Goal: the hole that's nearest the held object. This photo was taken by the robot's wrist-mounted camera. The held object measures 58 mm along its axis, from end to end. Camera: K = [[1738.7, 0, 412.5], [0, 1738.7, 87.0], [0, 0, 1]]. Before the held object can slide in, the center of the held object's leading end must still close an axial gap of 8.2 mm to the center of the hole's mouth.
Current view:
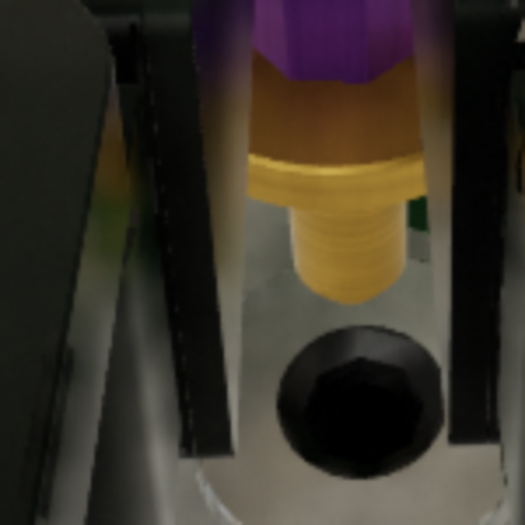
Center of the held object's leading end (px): (351, 277)
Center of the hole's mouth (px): (362, 399)
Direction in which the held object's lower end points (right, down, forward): [0.00, 0.65, 0.76]
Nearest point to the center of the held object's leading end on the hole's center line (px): (356, 343)
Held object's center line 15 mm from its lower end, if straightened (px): (338, 154)
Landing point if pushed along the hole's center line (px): (357, 335)

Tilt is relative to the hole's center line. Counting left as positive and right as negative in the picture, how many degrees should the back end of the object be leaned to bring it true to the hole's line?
1.7°

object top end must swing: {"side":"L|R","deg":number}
{"side":"L","deg":1.7}

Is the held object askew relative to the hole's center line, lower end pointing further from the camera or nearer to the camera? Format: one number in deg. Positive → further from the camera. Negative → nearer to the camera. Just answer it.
-2.1

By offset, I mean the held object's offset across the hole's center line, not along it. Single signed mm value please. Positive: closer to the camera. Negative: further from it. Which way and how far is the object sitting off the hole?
-5.4

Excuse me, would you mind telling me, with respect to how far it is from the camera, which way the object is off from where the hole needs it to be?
Too far from the camera
